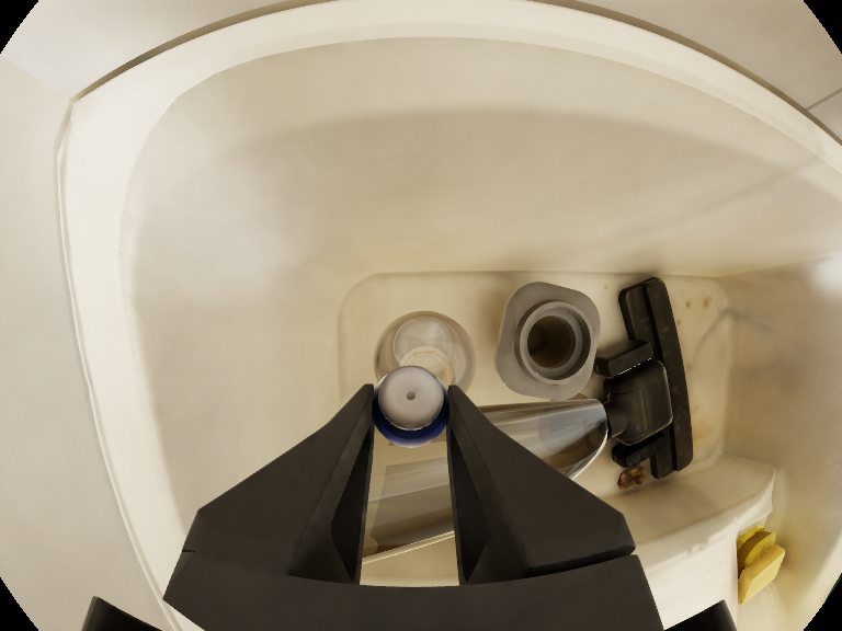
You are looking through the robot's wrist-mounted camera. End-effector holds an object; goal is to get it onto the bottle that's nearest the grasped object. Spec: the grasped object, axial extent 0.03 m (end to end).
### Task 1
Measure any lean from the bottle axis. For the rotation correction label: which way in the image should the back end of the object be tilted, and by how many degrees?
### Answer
Left, 2°
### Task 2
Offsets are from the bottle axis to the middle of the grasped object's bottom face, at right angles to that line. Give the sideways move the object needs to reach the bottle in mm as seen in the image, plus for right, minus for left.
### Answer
+5.7 mm
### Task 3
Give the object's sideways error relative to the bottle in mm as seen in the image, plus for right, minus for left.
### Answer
-5.7 mm
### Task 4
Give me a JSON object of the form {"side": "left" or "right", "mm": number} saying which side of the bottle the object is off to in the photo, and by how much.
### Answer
{"side": "left", "mm": 5.7}
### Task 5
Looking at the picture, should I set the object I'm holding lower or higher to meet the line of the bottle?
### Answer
higher
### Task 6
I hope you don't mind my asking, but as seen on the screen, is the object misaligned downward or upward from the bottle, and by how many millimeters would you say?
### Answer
Downward, 9.8 mm
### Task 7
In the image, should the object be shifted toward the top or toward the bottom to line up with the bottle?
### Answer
Toward the top
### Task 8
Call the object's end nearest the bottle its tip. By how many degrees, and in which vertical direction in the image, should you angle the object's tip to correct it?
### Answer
23° up
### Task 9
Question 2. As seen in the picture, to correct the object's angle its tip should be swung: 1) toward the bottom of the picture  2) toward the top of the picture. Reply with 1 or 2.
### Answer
2
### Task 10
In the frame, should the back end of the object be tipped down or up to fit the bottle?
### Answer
down
